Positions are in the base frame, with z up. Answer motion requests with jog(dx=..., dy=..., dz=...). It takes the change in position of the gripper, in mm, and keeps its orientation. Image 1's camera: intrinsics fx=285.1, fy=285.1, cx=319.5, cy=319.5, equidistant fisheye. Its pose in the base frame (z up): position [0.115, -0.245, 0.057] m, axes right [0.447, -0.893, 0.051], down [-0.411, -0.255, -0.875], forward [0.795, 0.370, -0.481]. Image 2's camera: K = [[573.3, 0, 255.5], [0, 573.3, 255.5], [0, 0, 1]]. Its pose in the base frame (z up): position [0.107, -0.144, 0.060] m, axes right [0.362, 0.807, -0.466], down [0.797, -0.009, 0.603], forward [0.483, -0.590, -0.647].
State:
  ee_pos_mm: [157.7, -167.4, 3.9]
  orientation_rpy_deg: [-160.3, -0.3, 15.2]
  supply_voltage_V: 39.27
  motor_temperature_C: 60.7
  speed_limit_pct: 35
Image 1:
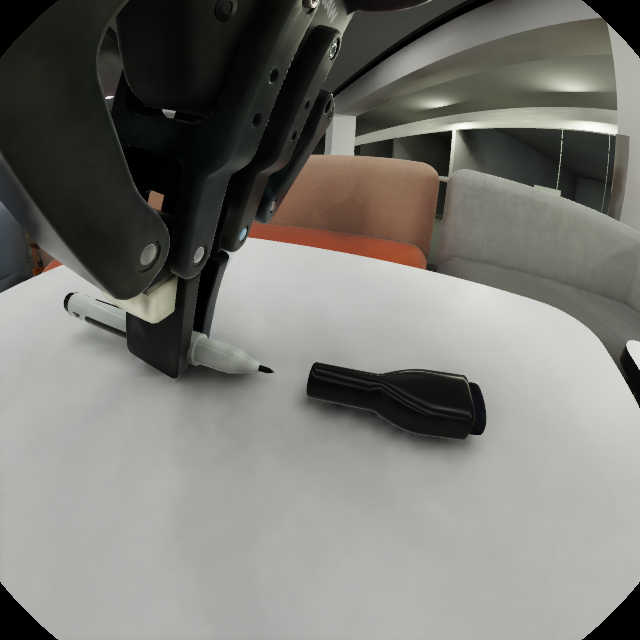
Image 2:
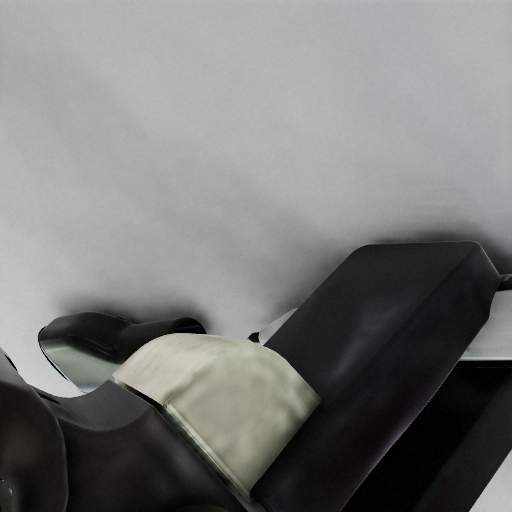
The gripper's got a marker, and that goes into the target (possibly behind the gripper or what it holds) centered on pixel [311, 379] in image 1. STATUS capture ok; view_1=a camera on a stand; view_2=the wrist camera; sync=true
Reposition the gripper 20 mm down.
jog(dx=0.0, dy=0.0, dz=-20.0)
